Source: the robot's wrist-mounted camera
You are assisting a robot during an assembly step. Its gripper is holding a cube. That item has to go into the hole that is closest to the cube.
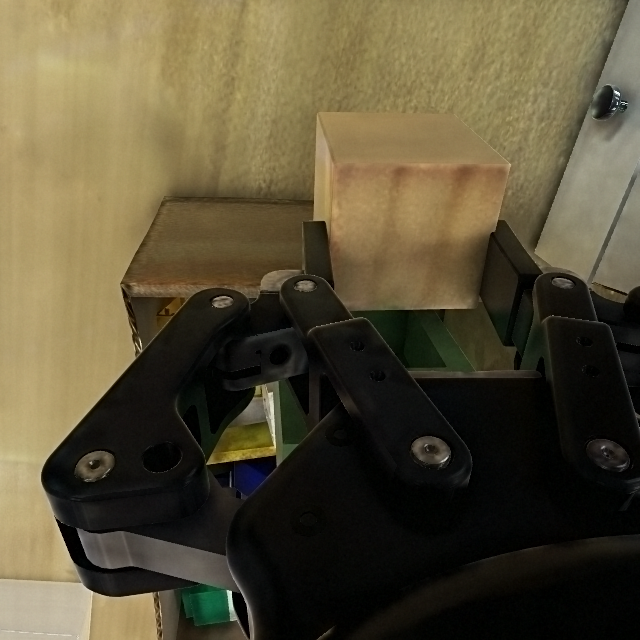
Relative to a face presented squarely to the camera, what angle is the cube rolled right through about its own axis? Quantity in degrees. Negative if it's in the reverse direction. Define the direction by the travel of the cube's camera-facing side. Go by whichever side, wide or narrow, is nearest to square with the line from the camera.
14
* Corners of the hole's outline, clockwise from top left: (298, 304), (409, 305), (447, 367), (308, 368)
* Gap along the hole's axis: 30.7 mm
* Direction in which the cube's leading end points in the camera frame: [-0.04, 0.83, 0.56]
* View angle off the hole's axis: 63 deg
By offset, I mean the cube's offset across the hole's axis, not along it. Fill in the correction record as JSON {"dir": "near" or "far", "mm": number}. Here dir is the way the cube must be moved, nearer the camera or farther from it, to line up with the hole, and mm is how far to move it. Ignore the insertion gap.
{"dir": "far", "mm": 10.8}
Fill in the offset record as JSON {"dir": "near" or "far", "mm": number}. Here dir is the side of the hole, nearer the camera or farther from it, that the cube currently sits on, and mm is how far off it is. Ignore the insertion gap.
{"dir": "near", "mm": 10.8}
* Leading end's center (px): (386, 269)
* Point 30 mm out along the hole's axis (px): (372, 260)
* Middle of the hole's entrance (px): (365, 333)
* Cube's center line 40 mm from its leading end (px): (400, 154)
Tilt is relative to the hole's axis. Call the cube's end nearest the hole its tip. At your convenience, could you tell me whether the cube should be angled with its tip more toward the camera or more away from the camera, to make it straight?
Toward
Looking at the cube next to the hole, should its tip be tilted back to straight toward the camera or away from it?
Its tip should be tilted back toward the camera.
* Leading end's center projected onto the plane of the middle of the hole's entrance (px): (378, 347)
